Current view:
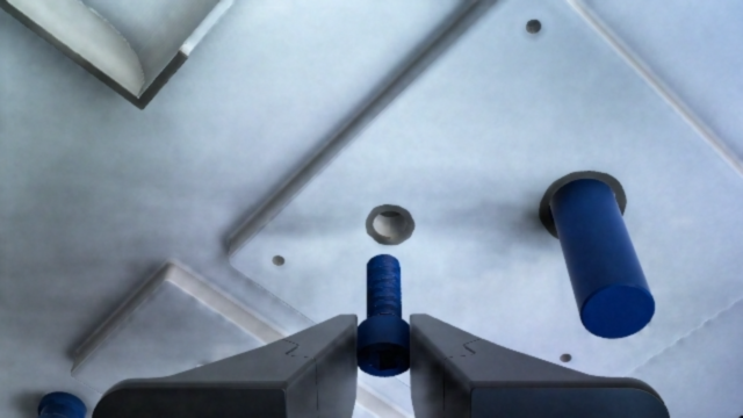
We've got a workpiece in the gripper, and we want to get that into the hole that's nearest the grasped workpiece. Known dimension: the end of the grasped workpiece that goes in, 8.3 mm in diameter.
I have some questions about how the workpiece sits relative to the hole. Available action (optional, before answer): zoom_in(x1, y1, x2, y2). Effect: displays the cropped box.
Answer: zoom_in(280, 170, 470, 360)
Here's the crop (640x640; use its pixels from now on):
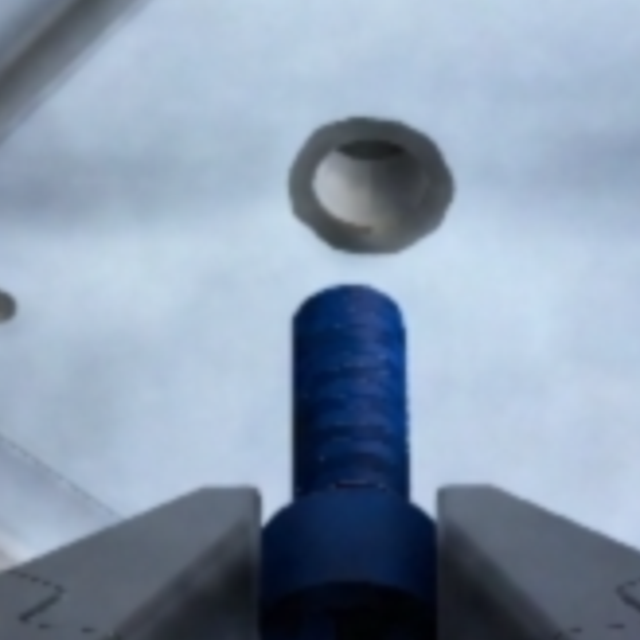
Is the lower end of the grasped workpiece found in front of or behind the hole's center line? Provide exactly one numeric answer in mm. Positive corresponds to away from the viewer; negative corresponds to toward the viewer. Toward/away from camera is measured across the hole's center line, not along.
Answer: 0
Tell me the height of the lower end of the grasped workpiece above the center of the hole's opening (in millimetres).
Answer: 17 mm
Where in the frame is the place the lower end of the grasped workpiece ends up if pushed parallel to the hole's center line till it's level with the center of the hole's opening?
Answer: x=349, y=191
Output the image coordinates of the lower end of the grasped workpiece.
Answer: x=348, y=324
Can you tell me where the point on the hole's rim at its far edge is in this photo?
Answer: x=370, y=233
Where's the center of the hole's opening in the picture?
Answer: x=370, y=187
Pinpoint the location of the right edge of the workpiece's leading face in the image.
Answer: x=406, y=324
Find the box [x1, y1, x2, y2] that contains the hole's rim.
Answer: [314, 139, 428, 233]
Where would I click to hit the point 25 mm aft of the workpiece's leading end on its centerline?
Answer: x=350, y=599
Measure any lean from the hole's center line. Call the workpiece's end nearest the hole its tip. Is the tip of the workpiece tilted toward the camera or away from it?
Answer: toward
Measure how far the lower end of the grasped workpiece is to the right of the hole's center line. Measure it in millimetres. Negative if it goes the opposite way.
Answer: -2
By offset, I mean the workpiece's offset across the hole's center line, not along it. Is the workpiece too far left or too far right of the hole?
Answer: left
